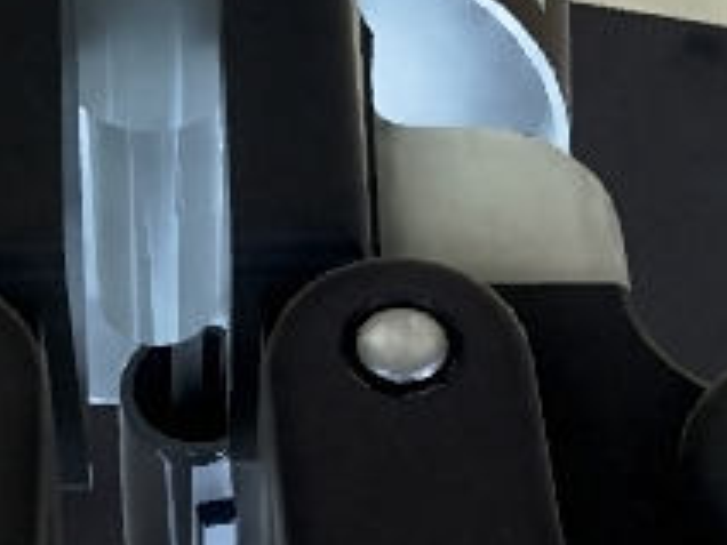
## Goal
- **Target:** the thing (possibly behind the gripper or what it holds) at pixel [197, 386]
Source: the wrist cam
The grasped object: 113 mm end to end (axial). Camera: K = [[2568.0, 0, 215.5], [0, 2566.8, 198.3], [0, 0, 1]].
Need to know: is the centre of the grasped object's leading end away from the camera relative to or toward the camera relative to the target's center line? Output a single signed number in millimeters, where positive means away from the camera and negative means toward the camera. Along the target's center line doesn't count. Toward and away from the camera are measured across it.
-1.6
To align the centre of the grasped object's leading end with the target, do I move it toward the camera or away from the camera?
away
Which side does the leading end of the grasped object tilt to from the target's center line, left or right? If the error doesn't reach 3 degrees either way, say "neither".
neither
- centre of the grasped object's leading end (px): (158, 294)
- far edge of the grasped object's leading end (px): (158, 245)
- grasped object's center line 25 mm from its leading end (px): (152, 76)
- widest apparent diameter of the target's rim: 132 px
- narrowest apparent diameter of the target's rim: 110 px
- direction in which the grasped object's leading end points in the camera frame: [0.00, 0.60, 0.80]
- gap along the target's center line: 14.7 mm
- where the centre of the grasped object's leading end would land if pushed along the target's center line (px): (160, 403)
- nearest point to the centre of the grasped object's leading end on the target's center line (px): (198, 276)
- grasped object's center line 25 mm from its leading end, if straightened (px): (154, 75)
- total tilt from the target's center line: 0.4 degrees
